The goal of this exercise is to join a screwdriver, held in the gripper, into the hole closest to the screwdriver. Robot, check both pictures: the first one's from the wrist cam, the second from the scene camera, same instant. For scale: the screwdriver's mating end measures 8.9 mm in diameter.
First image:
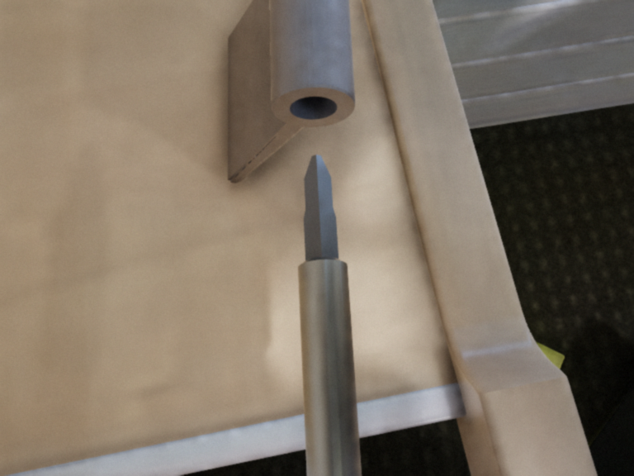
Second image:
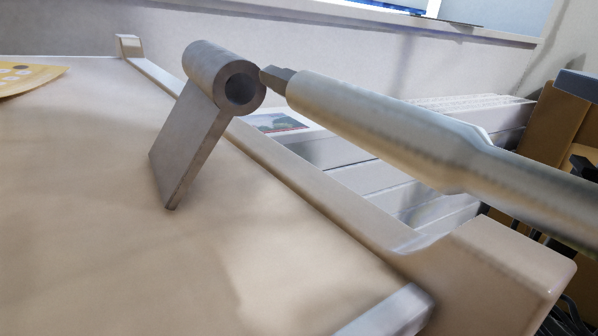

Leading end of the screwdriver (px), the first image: [316, 156]
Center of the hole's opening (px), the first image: [313, 108]
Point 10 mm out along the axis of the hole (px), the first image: [315, 152]
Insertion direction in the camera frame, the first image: [-0.04, -0.95, 0.30]
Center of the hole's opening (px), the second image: [240, 89]
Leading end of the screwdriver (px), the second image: [262, 72]
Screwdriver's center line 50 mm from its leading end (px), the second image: [406, 137]
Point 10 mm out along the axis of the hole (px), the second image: [252, 98]
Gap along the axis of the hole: 14 mm
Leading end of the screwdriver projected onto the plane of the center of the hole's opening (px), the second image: [242, 62]
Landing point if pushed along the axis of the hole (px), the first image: [313, 89]
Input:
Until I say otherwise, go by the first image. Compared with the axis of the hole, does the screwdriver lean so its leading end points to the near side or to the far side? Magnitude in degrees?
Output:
Far side, 2 deg
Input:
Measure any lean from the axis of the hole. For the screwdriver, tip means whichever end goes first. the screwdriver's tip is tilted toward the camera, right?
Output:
no
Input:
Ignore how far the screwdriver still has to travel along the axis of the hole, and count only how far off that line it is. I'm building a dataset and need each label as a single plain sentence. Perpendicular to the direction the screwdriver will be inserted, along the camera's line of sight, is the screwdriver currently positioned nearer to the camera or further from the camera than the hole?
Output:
It is positioned nearer to the camera.
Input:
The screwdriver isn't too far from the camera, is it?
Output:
No, it isn't.
